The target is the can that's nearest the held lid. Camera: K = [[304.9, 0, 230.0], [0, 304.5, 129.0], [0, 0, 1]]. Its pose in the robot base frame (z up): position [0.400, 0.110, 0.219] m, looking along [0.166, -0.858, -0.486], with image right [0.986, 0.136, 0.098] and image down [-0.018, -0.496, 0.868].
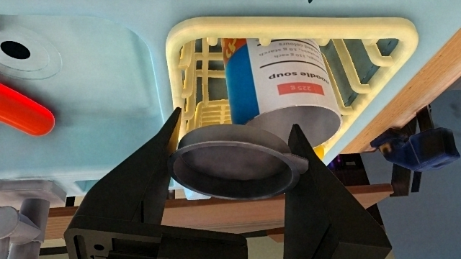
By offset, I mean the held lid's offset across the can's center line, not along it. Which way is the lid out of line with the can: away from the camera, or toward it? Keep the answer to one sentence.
It is out of line toward the camera.
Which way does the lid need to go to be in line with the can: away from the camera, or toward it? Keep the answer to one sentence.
It needs to go away from the camera.
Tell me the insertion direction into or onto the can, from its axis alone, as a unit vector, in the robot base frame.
[0.00, 0.00, -1.00]
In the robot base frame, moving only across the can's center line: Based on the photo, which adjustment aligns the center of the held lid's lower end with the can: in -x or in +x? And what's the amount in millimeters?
+x, 33.0 mm
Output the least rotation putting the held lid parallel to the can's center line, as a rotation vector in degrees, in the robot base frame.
[3, 11, 0]
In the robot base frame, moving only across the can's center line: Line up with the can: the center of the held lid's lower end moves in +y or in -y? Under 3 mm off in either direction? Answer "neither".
-y
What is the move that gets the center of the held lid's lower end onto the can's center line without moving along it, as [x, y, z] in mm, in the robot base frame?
[33.0, -4.1, 0.0]
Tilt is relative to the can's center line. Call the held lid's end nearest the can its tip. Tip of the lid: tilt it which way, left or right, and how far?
10° to the left
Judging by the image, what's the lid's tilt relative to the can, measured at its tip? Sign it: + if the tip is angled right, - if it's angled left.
10°
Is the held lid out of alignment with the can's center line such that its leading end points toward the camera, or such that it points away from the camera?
Away
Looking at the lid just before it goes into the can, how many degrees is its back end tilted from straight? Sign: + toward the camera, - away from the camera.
+6°
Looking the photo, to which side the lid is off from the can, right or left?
Left
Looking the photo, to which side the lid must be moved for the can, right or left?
Right
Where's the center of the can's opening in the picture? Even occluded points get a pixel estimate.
(287, 134)
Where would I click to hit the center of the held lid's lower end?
(234, 155)
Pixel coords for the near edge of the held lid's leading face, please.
(224, 123)
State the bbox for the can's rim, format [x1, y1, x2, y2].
[235, 105, 340, 156]
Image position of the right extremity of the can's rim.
(340, 125)
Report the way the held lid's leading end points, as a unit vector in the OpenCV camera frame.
[0.09, -0.83, 0.55]
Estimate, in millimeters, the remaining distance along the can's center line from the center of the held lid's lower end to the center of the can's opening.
14.2 mm
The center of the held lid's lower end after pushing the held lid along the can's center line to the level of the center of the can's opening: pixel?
(231, 132)
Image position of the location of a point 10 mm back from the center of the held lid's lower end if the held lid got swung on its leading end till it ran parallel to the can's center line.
(236, 173)
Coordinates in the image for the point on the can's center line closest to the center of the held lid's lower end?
(291, 156)
